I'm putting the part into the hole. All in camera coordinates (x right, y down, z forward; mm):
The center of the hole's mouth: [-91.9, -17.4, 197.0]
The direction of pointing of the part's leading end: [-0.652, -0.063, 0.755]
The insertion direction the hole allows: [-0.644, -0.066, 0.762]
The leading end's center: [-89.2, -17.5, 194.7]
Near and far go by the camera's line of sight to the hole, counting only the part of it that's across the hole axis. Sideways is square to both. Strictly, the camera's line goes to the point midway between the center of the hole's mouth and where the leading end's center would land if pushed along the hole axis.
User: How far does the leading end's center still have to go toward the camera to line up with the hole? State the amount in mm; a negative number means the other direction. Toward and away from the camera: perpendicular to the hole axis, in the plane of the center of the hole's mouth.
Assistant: 0.6
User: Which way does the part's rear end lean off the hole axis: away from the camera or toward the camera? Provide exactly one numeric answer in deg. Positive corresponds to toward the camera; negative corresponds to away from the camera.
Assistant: -0.6
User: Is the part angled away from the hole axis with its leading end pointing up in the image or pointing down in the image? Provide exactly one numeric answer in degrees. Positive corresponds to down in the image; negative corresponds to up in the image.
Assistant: 0.2
